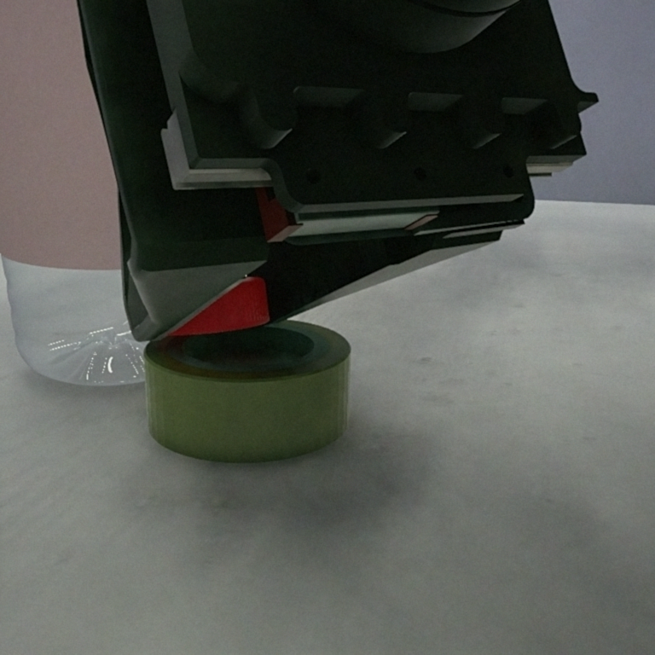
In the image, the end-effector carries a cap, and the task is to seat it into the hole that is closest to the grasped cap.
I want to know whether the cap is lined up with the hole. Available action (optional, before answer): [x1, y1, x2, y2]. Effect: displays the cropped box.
[0, 100, 400, 500]
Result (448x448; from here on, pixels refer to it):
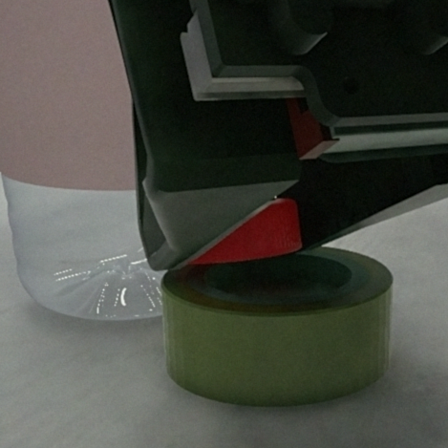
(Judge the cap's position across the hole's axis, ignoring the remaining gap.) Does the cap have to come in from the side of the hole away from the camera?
Yes
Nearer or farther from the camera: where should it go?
nearer
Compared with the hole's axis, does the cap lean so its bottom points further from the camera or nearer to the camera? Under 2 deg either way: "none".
Nearer
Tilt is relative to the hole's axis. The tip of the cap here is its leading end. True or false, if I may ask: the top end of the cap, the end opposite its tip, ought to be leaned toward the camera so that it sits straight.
True
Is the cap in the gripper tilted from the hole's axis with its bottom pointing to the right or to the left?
Right
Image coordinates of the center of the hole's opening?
(278, 273)
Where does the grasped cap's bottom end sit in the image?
(235, 253)
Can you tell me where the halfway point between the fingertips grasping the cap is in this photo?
(213, 197)
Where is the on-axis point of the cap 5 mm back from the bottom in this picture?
(233, 232)
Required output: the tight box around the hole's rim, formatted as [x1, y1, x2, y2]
[203, 253, 352, 298]
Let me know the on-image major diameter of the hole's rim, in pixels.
148 px
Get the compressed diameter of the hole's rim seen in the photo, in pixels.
44 px
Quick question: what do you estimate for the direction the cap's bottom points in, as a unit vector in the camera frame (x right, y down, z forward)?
[0.08, 0.99, 0.13]
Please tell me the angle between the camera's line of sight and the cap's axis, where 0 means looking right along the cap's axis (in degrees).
84 deg
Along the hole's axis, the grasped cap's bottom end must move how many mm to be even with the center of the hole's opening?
4.2 mm
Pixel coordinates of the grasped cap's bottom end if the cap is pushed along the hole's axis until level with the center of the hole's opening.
(235, 270)
